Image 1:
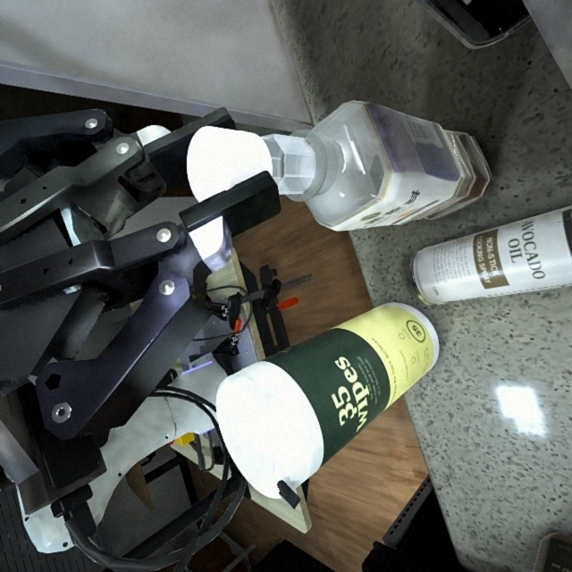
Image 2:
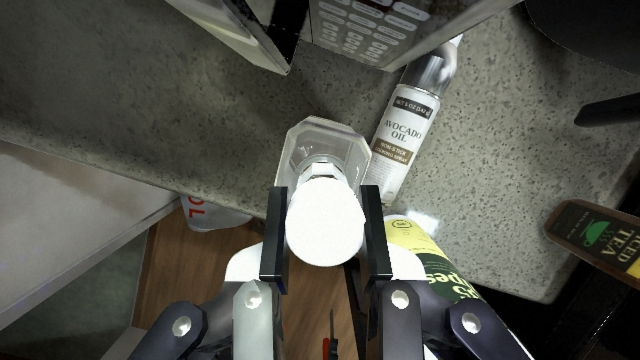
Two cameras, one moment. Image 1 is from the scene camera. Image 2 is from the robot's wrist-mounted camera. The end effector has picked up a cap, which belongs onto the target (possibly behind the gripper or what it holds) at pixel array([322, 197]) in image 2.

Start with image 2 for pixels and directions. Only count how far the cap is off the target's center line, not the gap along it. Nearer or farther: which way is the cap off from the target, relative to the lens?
Farther
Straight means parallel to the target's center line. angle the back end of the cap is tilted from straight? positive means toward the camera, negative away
+2°
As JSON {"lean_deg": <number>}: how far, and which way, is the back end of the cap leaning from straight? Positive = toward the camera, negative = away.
{"lean_deg": 2}
